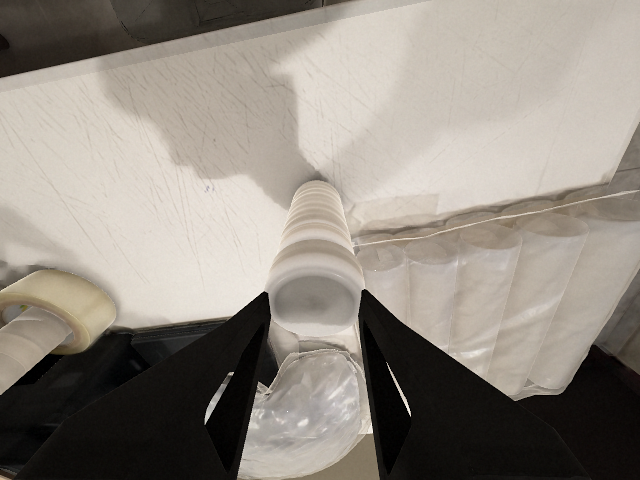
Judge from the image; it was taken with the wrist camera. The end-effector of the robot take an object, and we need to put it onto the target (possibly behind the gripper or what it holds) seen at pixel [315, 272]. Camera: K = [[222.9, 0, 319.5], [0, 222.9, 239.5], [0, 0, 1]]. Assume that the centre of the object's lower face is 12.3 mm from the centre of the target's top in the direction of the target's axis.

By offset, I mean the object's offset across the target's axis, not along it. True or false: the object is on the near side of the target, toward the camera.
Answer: True

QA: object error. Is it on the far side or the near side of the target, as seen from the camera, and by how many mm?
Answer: Near side, 4.6 mm

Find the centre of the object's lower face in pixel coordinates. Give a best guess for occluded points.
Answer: (316, 278)

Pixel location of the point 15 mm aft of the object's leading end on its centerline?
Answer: (314, 298)

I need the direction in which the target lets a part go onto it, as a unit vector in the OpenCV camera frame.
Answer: [0.00, -0.49, 0.87]

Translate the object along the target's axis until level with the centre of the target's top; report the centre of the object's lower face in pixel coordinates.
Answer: (316, 266)

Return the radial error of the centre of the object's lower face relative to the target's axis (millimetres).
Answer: 4.7 mm
